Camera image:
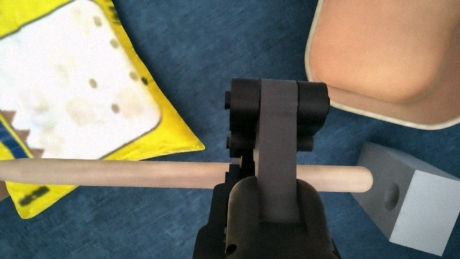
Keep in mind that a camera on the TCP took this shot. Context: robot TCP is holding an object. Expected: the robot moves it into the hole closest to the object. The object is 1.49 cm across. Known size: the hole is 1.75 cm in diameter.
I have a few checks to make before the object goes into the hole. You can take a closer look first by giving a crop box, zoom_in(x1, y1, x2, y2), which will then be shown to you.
zoom_in(280, 89, 450, 259)
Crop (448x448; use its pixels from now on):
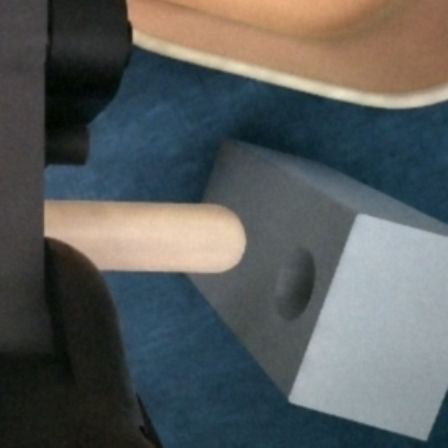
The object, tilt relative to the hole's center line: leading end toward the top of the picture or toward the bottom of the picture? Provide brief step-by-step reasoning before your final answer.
Leading end at (236, 238)
30 mm back along its center line: (105, 235)
If it were straight, that would be at (105, 203)
The difference has a component of 31.4 px toward the bottom of the picture
At about 4.51 px/mm, that's 31.4 / 4.51 = 7.0 mm
Its rear end leans asin(7.0 / 30) = 13° that way, so its leading end points toward the top of the picture
So: up
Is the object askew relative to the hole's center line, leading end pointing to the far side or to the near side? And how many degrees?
far side, 6°
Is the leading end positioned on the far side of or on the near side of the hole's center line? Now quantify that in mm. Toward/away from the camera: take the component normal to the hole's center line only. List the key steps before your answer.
Leading end at (236, 238), hole at (294, 283)
Gap along the axis ≈ 19.0 mm
Pushed straight in, it lands at (321, 262)
Its miss has a component of 21.3 px to the near side
Scale that way ≈ 2.22 px/mm
Offset = 21.3 / 2.22 = 9.6 mm
So: near side, 9.6 mm
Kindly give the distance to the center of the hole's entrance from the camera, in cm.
22.3 cm
